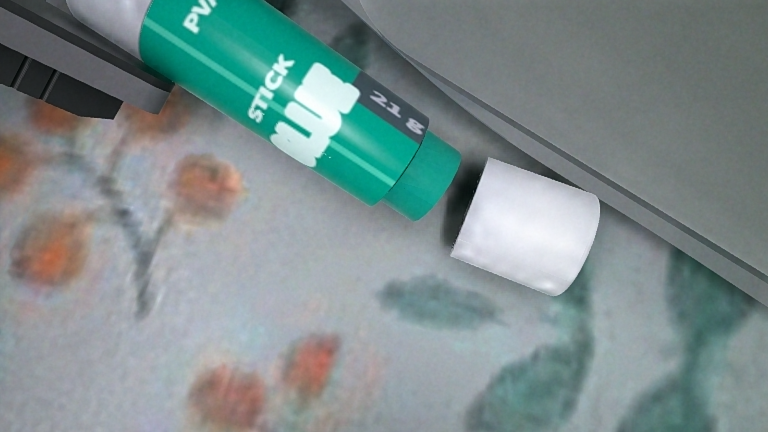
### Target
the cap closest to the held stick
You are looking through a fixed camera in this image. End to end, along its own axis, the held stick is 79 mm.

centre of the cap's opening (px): [468, 206]
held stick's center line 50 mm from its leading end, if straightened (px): [246, 116]
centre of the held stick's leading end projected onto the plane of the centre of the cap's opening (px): [471, 200]
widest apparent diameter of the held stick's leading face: 84 px
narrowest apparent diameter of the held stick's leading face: 22 px

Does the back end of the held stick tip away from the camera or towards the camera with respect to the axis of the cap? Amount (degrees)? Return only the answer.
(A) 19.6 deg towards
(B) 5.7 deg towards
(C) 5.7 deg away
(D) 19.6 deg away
A

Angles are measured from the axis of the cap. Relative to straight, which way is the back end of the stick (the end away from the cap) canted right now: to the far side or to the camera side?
Camera side
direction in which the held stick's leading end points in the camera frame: [0.83, 0.53, 0.21]
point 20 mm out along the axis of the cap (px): [388, 176]
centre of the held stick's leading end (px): [434, 186]
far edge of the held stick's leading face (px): [426, 180]
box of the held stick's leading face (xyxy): [410, 151, 461, 222]

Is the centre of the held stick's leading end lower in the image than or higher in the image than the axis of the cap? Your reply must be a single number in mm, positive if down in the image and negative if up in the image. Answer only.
-1.6

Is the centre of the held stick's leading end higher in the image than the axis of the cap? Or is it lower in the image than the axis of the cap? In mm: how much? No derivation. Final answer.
higher, 1.6 mm
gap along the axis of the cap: 8.9 mm

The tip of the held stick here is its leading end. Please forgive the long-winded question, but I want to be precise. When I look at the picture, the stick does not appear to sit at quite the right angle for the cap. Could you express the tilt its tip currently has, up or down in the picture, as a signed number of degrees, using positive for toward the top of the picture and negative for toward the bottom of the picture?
-12.9°
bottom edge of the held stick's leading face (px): [411, 221]
